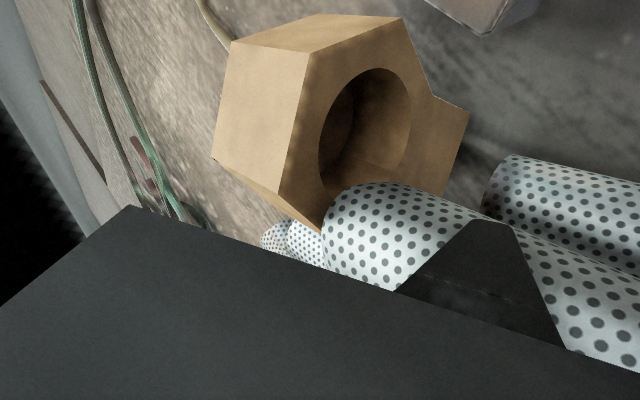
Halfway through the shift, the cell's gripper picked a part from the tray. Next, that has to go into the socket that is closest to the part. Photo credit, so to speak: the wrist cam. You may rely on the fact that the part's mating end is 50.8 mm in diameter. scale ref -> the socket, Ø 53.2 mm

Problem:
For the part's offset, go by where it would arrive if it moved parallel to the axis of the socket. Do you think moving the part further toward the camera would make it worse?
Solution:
No
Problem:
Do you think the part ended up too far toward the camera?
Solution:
No
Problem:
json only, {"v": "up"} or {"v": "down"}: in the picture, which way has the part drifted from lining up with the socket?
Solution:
{"v": "down"}
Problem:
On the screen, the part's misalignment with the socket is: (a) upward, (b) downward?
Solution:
(b) downward
